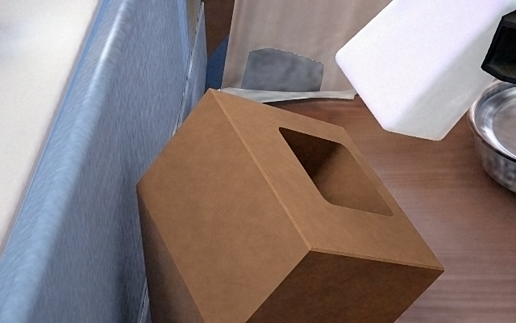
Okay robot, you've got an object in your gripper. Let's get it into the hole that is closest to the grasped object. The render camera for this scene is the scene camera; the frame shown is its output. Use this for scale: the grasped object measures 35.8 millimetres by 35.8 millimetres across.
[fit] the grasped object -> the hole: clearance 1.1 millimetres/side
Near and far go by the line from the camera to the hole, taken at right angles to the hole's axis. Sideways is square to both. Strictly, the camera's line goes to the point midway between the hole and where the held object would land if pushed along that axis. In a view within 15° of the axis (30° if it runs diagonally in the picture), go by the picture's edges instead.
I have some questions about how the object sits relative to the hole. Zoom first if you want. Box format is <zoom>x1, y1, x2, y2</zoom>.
<zoom>206, 0, 516, 310</zoom>
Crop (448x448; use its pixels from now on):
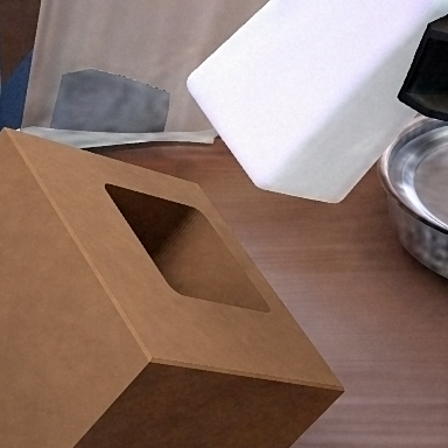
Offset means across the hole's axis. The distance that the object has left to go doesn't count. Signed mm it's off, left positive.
3.1 mm
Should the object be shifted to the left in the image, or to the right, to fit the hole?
It should be shifted to the right.
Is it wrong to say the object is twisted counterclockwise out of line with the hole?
No
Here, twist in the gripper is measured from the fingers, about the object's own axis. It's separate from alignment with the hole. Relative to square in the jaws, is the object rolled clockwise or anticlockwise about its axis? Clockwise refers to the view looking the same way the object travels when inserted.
anticlockwise
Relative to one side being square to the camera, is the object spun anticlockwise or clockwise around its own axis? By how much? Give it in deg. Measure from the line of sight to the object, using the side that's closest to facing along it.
clockwise, 30°
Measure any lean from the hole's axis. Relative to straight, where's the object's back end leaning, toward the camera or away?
It's leaning toward the camera.
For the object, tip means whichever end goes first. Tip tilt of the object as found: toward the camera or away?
As found, the tip is tilted 2° away from the camera.
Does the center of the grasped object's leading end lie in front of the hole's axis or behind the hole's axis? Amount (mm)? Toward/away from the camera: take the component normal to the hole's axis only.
behind, 6.0 mm
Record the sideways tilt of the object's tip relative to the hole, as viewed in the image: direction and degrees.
Left, 3°
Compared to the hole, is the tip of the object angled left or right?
Left.
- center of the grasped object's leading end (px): [258, 147]
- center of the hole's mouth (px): [188, 248]
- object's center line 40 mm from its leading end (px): [376, 24]
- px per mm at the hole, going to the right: 4.1
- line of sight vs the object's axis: 71°
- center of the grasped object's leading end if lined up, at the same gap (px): [263, 161]
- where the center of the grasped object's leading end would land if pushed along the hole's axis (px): [184, 233]
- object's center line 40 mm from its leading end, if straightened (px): [370, 17]
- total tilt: 4°
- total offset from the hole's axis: 6.7 mm
